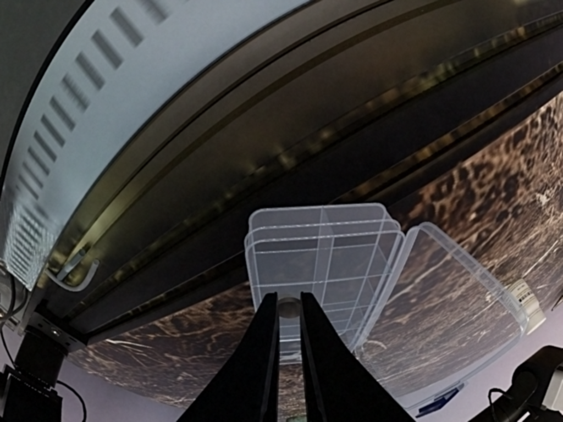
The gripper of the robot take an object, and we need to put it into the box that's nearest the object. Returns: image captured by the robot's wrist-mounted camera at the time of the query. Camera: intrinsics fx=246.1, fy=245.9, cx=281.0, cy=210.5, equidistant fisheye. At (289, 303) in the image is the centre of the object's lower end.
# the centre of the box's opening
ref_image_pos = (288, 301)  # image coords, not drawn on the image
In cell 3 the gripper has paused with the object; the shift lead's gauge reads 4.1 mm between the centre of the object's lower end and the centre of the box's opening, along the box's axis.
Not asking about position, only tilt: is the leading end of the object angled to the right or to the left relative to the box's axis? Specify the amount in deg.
4° right

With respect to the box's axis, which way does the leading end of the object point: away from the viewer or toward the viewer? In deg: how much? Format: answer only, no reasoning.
5° away

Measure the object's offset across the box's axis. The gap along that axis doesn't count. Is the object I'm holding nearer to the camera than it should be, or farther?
It's nearer than it should be.

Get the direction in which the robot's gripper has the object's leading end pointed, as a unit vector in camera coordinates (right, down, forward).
[0.01, -0.51, 0.86]

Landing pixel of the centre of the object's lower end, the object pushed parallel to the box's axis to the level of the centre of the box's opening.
(288, 295)

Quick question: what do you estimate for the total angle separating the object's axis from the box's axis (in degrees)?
6

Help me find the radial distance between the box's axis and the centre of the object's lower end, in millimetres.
4
